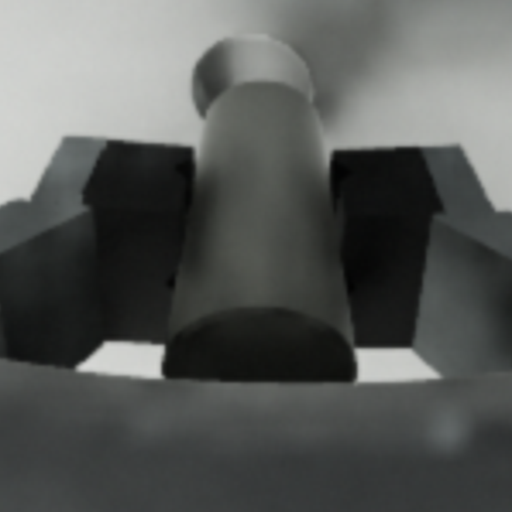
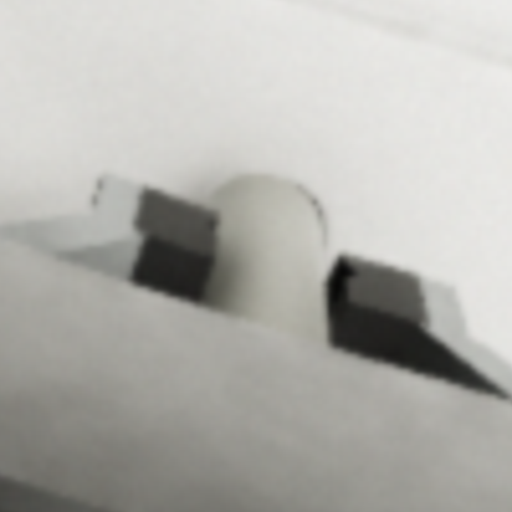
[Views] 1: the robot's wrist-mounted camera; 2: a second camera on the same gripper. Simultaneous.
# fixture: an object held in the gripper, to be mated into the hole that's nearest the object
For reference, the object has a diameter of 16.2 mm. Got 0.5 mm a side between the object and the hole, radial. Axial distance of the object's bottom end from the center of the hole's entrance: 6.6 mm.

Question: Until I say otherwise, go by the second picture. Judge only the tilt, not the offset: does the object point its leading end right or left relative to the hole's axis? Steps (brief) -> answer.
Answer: Leading end at (258, 229)
20 mm back along its center line: (256, 293)
If it were straight, that would be at (266, 302)
The difference has a component of 8.9 px left
At about 8.37 px/mm, that's 8.9 / 8.37 = 1.1 mm
Its rear end leans asin(1.1 / 20) = 3° that way, so its leading end points right
So: Right

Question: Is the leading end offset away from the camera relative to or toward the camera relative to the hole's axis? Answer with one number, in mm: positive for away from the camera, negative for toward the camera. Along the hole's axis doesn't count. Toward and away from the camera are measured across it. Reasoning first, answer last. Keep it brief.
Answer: The second picture: leading end at (258, 229), hole at (262, 234)
The first picture: leading end at (262, 131), hole at (251, 90)
Let g be the gap along the axis, d the offset away from the second picture's camera, and s the offset to the right in the second picture
s ≈ -0.5 mm
In the second picture it looks -0.7 mm out along the axis: 0.44 g + 0.9 d = -0.7
In the first picture it looks 5.2 mm out along the axis: 0.38 g - 0.74 d + 0.56 s = 5.2
Solving: g = 6.6 mm, d = -4.0 mm
So: -4.0

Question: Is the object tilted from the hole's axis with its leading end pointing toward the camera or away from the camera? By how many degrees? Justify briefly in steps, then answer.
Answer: If it were straight, the object would be seen about 26° from end-on
It's seen about 23° from end-on
Its rear end leans 26 - 23 = 3° toward the camera, so its leading end points away from the camera
So: Away, 3 deg
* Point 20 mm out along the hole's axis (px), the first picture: (236, 149)
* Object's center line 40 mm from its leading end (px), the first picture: (260, 315)
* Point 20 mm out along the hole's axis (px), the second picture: (271, 304)
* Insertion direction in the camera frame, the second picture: [-0.09, -0.26, 0.96]
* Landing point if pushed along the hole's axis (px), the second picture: (256, 208)
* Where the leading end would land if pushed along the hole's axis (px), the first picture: (266, 113)
